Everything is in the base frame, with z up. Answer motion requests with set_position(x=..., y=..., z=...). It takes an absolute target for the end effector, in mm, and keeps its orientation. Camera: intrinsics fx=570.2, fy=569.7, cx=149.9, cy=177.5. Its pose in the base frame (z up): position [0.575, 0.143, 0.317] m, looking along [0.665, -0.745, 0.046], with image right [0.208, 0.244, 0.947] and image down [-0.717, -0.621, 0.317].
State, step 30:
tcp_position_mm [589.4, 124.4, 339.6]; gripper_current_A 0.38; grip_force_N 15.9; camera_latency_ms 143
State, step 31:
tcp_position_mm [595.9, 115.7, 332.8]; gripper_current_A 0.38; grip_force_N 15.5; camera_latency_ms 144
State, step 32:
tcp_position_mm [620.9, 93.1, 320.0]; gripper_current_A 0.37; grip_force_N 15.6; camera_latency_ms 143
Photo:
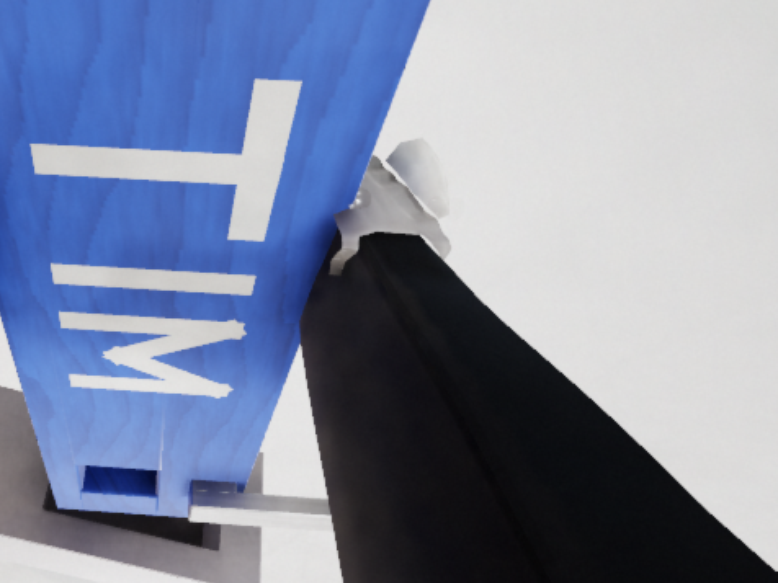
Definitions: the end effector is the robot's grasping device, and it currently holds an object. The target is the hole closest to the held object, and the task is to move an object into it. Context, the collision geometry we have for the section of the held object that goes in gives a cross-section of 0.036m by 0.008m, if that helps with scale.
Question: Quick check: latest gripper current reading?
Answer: 0.37 A
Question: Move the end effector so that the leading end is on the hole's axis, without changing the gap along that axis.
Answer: set_position(x=621.2, y=93.1, z=320.1)
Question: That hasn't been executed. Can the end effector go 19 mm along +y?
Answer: set_position(x=620.9, y=112.1, z=320.0)
